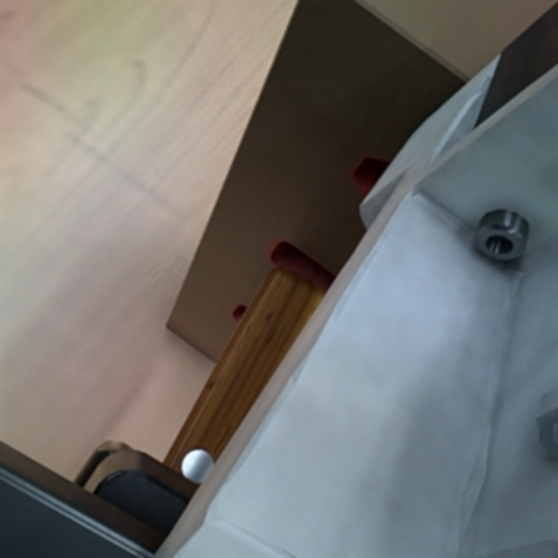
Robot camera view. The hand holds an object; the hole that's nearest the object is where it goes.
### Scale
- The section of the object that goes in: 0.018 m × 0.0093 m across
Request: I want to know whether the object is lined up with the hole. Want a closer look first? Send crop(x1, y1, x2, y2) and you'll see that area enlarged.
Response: crop(150, 150, 480, 480)
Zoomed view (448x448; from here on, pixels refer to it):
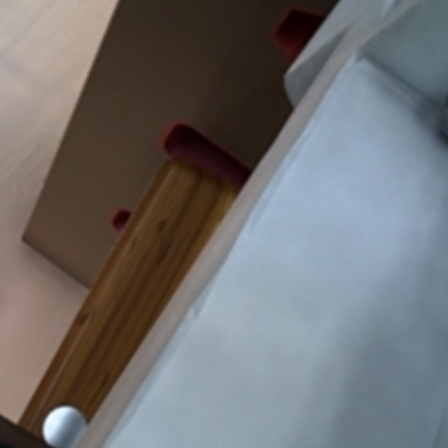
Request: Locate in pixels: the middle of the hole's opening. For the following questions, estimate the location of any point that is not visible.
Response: [215, 168]
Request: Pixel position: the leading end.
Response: [209, 174]
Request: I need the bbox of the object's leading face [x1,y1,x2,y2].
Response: [173, 151, 245, 196]
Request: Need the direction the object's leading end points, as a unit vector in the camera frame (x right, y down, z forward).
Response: [0.46, -0.80, 0.38]
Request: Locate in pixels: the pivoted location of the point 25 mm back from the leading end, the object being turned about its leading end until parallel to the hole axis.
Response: [141, 270]
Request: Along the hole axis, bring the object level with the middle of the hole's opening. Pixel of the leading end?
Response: [214, 166]
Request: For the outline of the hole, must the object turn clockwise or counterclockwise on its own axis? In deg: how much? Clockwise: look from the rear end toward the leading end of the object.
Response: clockwise, 7°
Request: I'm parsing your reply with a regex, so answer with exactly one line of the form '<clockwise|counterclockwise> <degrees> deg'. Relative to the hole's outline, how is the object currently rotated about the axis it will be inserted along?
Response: counterclockwise 7 deg
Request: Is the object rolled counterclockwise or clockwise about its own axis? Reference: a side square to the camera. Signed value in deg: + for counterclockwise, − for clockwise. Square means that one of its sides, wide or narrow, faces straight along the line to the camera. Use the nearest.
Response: 2
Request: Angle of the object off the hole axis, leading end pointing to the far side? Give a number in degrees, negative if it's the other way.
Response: -7
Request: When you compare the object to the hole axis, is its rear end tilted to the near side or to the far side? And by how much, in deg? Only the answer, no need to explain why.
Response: far side, 7°
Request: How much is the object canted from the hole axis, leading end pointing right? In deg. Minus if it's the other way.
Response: -6
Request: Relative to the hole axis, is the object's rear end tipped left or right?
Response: right
